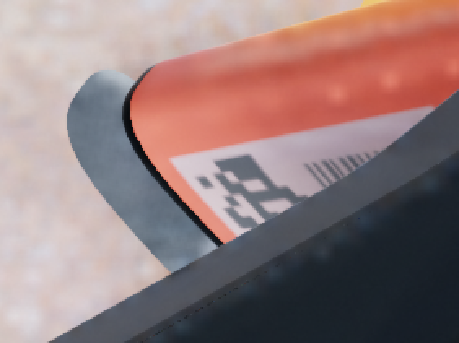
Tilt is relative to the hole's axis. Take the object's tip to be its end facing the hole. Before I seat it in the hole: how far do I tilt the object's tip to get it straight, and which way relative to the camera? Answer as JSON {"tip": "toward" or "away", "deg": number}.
{"tip": "toward", "deg": 8}
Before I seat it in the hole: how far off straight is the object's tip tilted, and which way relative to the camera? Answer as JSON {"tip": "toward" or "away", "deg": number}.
{"tip": "away", "deg": 8}
